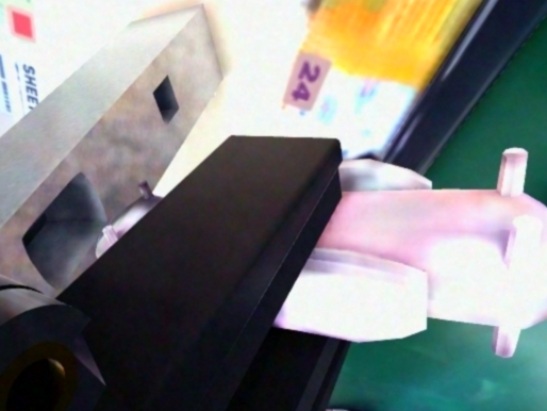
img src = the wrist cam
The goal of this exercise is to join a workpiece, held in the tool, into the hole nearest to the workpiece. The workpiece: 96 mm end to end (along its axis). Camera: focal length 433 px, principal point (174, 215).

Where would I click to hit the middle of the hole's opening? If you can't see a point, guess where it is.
(69, 229)
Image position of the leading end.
(108, 231)
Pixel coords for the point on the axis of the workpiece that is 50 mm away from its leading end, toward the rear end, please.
(287, 242)
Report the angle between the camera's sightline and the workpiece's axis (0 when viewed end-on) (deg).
50.4 degrees
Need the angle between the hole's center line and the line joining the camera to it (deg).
47.6 degrees
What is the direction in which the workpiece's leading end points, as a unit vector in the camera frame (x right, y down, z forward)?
[-0.86, -0.03, 0.52]
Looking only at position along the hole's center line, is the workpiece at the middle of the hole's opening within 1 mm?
no
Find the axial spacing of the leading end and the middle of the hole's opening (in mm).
12.9 mm
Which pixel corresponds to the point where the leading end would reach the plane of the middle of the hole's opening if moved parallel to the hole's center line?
(73, 230)
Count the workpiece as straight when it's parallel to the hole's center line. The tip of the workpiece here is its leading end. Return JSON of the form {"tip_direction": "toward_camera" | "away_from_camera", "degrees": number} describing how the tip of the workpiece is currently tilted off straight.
{"tip_direction": "away_from_camera", "degrees": 2.2}
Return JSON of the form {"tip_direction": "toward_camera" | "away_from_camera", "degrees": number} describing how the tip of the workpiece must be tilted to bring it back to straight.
{"tip_direction": "toward_camera", "degrees": 2.2}
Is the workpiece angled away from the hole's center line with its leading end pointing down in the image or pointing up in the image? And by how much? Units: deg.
up, 1.2 degrees
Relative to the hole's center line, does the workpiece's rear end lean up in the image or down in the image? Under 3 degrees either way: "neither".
neither
